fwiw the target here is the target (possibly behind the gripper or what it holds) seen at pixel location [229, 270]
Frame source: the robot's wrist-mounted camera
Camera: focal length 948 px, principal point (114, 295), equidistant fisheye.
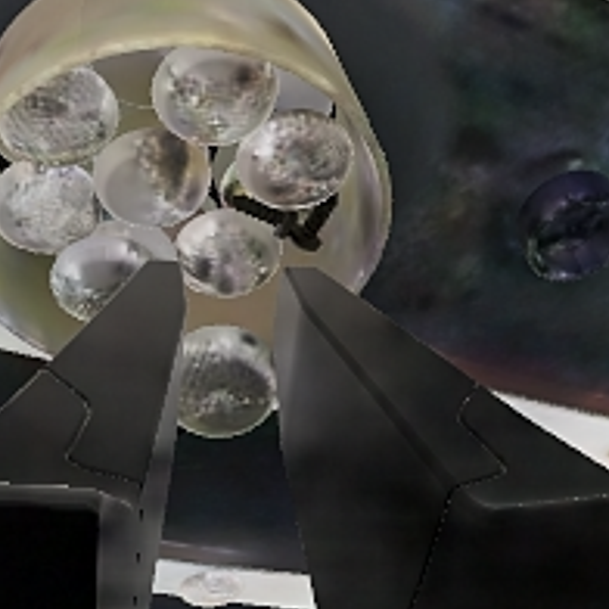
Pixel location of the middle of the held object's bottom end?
(219, 378)
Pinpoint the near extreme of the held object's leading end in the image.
(212, 323)
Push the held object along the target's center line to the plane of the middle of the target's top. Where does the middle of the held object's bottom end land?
(208, 274)
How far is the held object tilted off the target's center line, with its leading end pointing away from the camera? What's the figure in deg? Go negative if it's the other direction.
20
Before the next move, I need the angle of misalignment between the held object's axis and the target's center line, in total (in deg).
20
